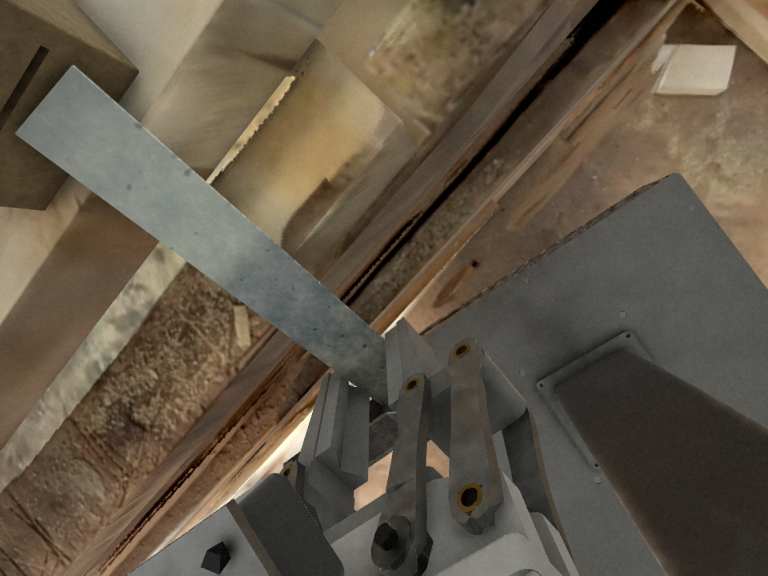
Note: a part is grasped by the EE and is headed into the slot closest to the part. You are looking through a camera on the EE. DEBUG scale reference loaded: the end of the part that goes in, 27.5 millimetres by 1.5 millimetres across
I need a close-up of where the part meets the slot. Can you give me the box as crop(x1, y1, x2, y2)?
crop(0, 0, 370, 370)
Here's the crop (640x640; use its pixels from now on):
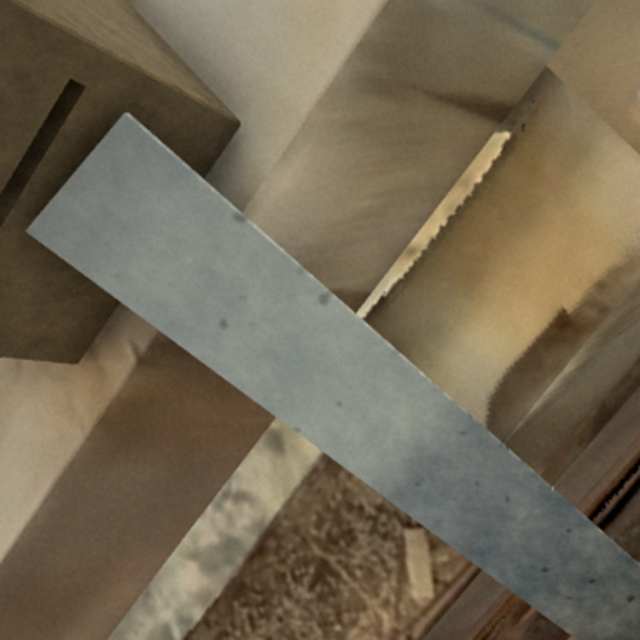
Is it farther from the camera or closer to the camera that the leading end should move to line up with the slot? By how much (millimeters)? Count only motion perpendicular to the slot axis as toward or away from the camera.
closer, 3.0 mm
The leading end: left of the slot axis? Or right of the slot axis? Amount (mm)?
right, 3.0 mm
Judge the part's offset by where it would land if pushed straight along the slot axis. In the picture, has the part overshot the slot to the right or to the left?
It has overshot to the right.
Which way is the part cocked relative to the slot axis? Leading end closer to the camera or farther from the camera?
closer
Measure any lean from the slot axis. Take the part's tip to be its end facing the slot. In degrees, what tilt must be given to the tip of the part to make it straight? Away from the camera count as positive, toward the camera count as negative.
+34°
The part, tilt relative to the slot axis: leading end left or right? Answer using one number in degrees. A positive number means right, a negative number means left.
-12
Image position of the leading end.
(75, 173)
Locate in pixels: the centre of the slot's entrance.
(34, 155)
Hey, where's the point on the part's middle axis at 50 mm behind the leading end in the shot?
(334, 382)
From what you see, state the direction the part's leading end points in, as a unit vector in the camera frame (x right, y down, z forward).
[-0.62, -0.61, -0.50]
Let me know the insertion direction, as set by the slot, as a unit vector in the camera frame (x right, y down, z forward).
[-0.69, -0.72, 0.10]
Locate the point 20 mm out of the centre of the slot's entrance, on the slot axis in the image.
(109, 240)
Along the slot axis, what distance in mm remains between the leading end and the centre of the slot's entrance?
3.1 mm
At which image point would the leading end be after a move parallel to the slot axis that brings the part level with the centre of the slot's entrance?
(64, 160)
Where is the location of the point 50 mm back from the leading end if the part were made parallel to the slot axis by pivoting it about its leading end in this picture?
(265, 386)
